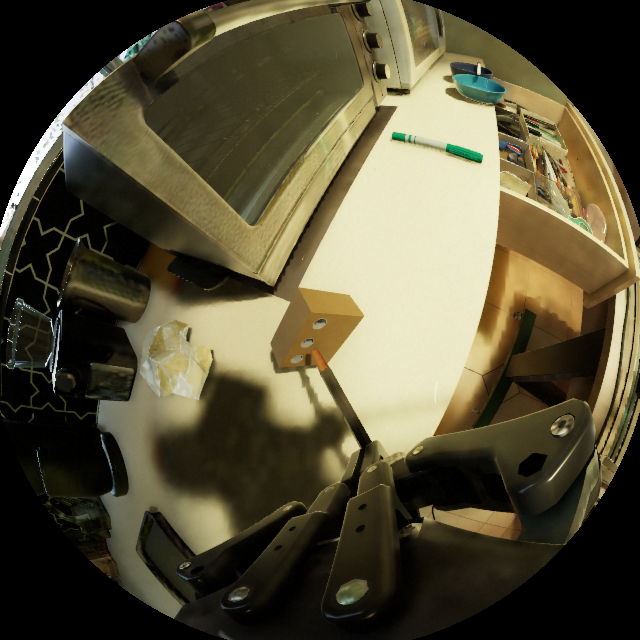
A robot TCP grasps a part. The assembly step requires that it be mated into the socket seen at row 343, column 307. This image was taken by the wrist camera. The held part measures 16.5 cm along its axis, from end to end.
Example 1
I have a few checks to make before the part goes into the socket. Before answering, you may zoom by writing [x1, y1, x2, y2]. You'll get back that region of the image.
[270, 300, 370, 400]
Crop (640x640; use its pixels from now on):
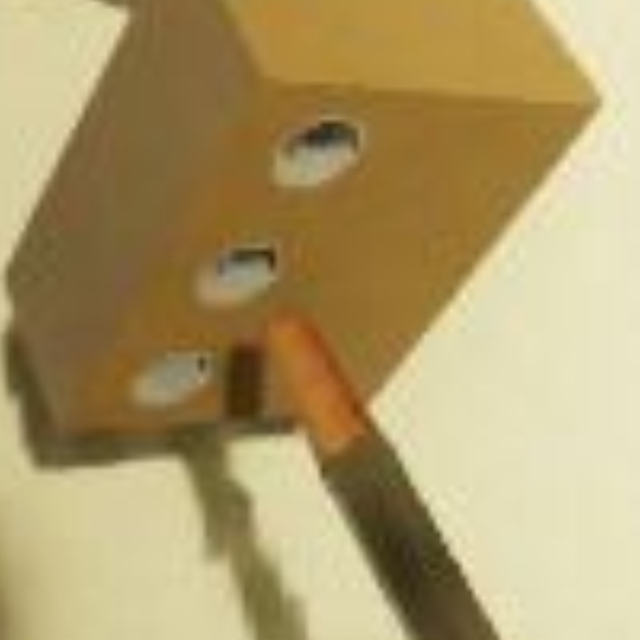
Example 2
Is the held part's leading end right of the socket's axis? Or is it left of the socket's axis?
right
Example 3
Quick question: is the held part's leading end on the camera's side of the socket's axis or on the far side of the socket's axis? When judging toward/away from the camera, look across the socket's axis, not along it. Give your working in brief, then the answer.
Leading end at (273,305), socket at (239,275)
Gap along the axis ≈ 9.1 mm
Pushed straight in, it lands at (240,237)
Its miss has a component of 33.8 px towards the camera
Scale that way ≈ 5.06 px/mm
Offset = 33.8 / 5.06 = 6.7 mm
=> camera's side
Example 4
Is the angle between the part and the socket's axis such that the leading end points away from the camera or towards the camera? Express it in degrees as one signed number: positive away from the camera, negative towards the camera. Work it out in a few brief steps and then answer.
Leading end at (273,305)
30 mm back along its center line: (408,558)
If it were straight, that would be at (396,555)
The difference has a component of 8.5 px away from the camera
At about 3.56 px/mm, that's 8.5 / 3.56 = 2.4 mm
Its rear end leans asin(2.4 / 30) = 5° that way, so its leading end points towards the camera
=> -5
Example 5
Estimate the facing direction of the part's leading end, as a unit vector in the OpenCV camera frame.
[-0.44, -0.74, 0.52]
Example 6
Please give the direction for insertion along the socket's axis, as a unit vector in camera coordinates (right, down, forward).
[-0.39, -0.71, 0.59]
